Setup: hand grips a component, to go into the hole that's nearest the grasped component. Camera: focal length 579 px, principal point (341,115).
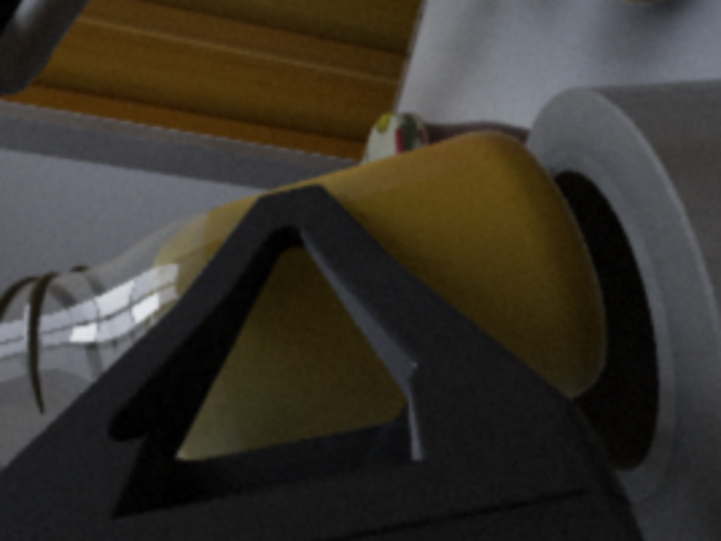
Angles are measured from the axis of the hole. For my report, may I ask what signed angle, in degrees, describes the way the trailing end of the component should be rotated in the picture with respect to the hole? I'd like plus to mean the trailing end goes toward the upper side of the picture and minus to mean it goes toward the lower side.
+12°
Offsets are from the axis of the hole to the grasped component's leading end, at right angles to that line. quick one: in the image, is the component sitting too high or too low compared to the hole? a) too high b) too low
a
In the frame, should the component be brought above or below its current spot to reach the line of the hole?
Below
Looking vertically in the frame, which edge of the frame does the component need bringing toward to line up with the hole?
The bottom edge
